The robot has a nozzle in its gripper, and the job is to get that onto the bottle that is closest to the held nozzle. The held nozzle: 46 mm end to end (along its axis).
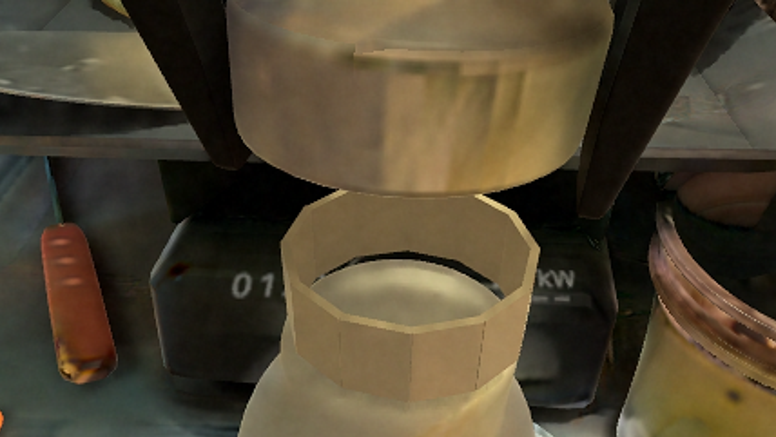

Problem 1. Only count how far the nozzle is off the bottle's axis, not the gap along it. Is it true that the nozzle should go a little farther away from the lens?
Yes
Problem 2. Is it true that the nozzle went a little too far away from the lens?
No
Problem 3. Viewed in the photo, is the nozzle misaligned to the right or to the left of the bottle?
Left
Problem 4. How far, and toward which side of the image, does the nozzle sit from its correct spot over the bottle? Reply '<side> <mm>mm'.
left 0.8mm
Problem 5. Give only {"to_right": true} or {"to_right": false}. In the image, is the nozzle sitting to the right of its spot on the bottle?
{"to_right": false}
